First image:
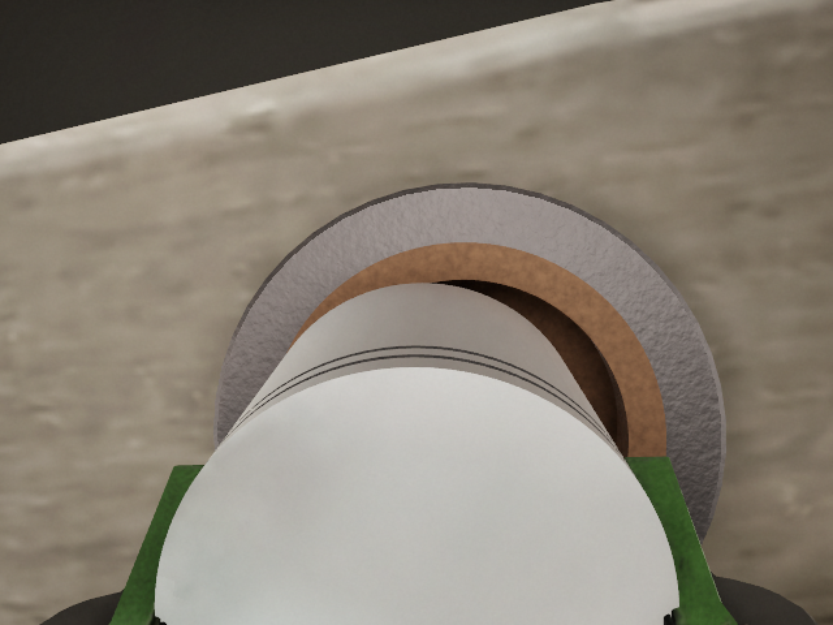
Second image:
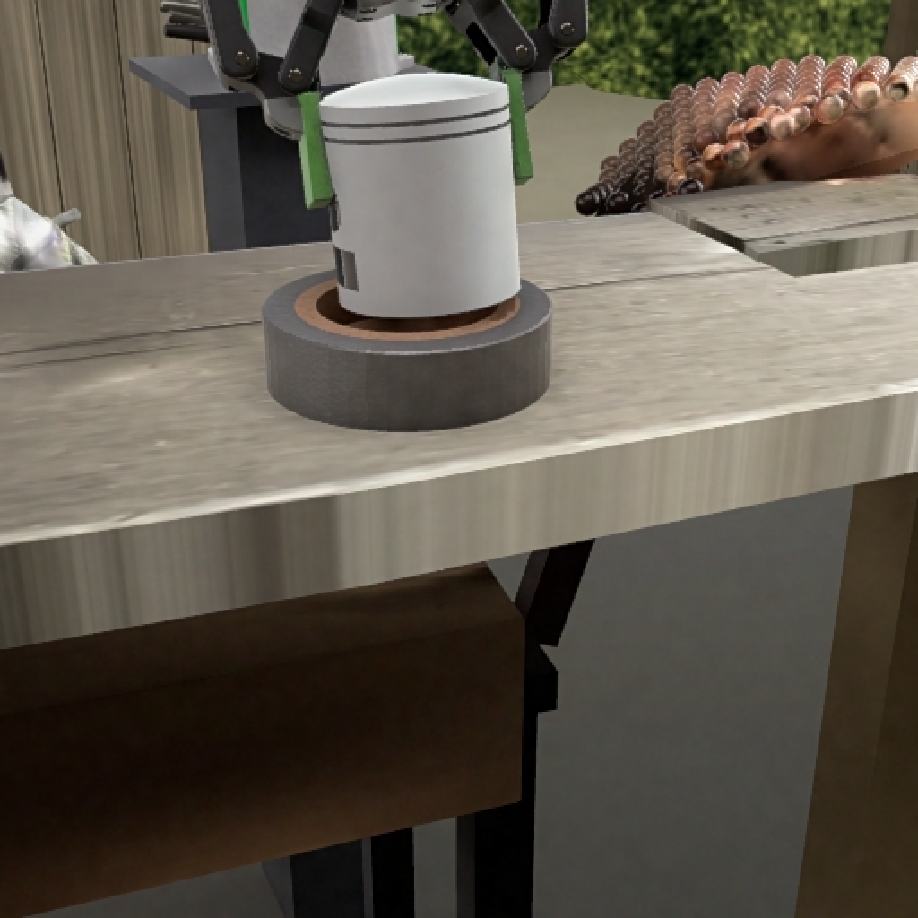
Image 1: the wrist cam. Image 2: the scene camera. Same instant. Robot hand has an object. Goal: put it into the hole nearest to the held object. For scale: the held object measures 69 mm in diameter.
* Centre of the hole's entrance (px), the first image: (463, 441)
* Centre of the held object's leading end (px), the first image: (422, 443)
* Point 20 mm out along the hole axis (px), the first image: (460, 467)
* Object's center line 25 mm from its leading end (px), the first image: (421, 486)
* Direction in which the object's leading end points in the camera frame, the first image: [0.02, -0.18, 0.98]
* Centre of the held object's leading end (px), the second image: (429, 292)
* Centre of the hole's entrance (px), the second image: (407, 302)
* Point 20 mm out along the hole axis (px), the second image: (406, 251)
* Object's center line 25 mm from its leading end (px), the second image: (424, 227)
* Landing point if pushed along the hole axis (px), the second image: (430, 301)
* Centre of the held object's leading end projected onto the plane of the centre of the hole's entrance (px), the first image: (423, 439)
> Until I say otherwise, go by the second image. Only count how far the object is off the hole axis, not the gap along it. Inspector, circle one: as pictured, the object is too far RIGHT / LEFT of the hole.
Right
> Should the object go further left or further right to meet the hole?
left
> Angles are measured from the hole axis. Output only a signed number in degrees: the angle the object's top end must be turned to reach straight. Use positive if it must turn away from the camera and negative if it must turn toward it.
-4
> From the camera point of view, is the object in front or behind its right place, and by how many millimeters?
Behind, 1.0 mm
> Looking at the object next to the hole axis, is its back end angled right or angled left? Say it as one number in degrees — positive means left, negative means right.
4
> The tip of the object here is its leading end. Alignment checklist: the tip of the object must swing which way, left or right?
left
